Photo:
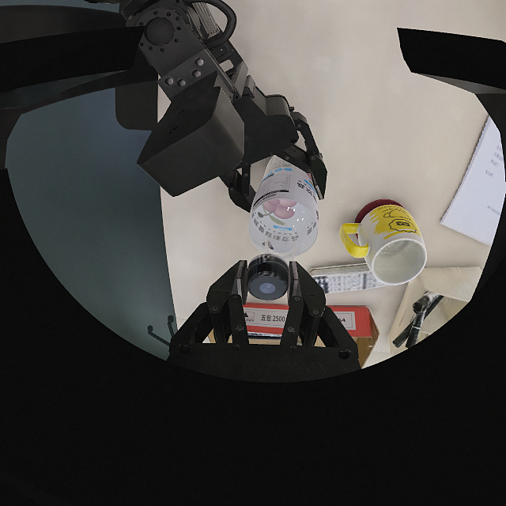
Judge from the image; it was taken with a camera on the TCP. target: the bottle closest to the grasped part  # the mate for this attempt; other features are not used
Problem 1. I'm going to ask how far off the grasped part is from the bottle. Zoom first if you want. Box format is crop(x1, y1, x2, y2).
crop(230, 220, 330, 320)
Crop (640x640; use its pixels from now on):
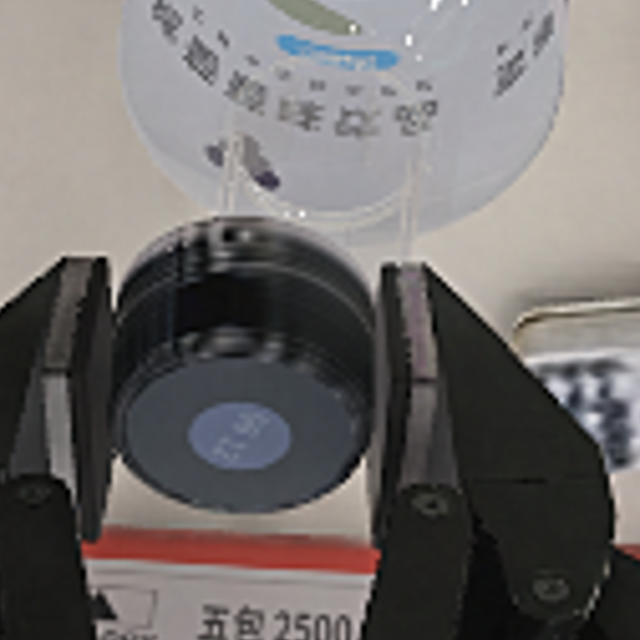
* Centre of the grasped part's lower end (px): (245, 312)
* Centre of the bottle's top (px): (313, 235)
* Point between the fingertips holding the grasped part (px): (243, 353)
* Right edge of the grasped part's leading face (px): (375, 325)
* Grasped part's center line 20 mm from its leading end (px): (239, 434)
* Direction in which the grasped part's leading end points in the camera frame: [0.08, -0.65, 0.76]
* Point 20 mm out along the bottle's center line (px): (297, 344)
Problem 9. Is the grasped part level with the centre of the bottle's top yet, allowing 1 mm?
No
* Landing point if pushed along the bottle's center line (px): (254, 262)
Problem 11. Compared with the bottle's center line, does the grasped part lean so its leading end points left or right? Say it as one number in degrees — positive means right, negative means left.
-5
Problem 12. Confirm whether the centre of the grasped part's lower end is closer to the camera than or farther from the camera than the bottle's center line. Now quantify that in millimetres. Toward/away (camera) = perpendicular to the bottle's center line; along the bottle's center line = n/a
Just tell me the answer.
Farther, 6 mm
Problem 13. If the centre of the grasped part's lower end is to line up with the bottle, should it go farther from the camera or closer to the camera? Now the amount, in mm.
Closer, 6 mm
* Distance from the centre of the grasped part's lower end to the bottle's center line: 9 mm
